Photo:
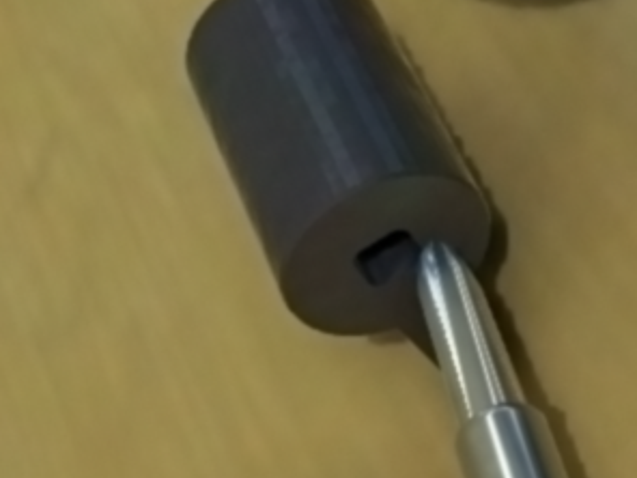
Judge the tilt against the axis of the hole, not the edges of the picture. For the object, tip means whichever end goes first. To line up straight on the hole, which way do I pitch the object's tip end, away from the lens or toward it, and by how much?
Toward the lens, 2.1°
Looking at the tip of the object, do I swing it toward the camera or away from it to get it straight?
Toward
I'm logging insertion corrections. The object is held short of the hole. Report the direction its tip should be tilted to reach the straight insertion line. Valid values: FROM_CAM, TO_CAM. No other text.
TO_CAM
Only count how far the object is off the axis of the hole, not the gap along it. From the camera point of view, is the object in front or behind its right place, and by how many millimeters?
In front, 2.4 mm
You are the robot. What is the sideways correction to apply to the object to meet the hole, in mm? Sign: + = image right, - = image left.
-4.2 mm
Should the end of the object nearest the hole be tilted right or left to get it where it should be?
left
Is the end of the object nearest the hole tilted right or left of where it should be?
right
